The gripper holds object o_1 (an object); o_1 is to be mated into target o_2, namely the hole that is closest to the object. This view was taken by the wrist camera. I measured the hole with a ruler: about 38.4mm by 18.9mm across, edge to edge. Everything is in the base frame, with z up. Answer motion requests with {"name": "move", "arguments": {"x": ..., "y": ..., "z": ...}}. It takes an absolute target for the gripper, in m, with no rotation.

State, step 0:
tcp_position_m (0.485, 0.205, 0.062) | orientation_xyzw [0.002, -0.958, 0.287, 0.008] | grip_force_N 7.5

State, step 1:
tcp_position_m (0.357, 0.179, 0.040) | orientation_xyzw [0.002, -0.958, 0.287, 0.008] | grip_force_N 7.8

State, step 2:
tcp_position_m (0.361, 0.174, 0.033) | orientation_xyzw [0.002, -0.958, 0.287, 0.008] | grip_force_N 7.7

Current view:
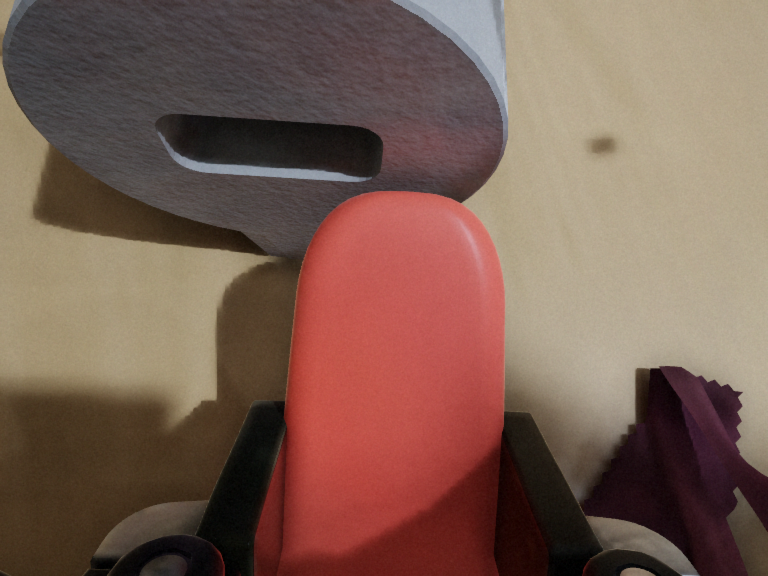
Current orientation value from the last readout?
[0.002, -0.958, 0.287, 0.008]
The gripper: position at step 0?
(0.485, 0.205, 0.062)
